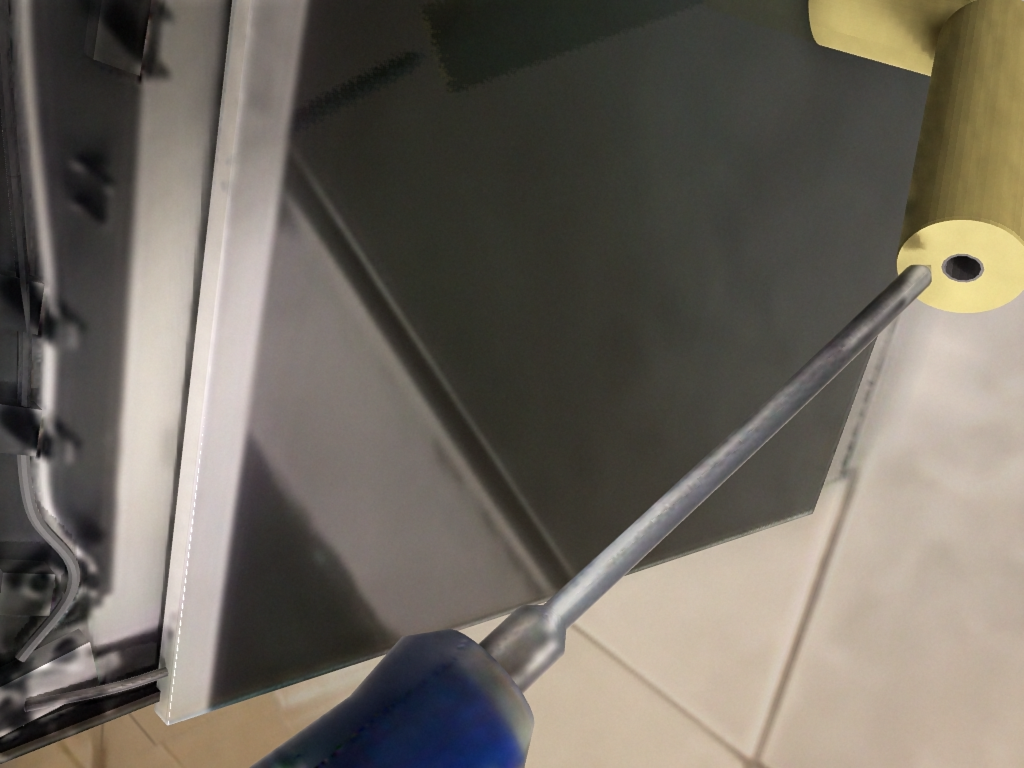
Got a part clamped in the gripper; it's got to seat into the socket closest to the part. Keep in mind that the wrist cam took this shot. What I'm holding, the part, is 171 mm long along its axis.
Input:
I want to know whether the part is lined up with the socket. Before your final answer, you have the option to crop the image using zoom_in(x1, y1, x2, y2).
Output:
zoom_in(754, 170, 1024, 440)
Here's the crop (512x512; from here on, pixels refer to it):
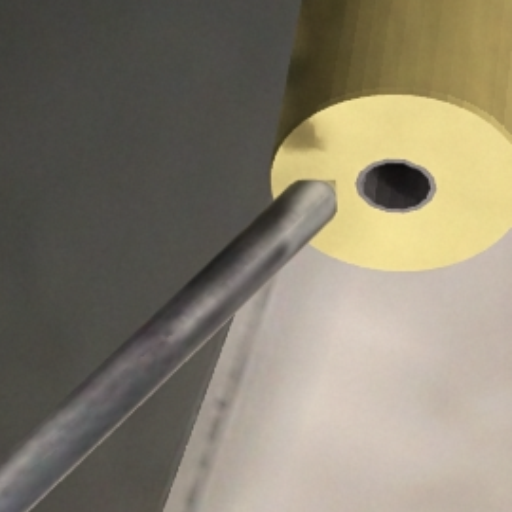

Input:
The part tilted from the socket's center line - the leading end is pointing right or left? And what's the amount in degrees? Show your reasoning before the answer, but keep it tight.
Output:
Leading end at (335, 179)
30 mm back along its center line: (93, 415)
If it were straight, that would be at (283, 494)
The difference has a component of 200.3 px left
At about 15.8 px/mm, that's 200.3 / 15.8 = 12.7 mm
Its tail end leans asin(12.7 / 30) = 25° that way, so its leading end points right
So: 25° right

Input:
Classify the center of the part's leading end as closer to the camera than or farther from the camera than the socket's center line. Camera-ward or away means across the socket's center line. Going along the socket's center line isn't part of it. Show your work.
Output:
Leading end at (335, 179), socket at (395, 186)
Gap along the axis ≈ 2.3 mm
Pushed straight in, it lands at (338, 157)
Its miss has a component of 22.7 px closer to the camera
Scale that way ≈ 10.13 px/mm
Offset = 22.7 / 10.13 = 2.2 mm
So: closer

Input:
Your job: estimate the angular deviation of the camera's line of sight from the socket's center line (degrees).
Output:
43

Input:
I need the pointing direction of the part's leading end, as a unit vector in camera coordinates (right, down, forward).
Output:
[0.69, -0.57, 0.44]
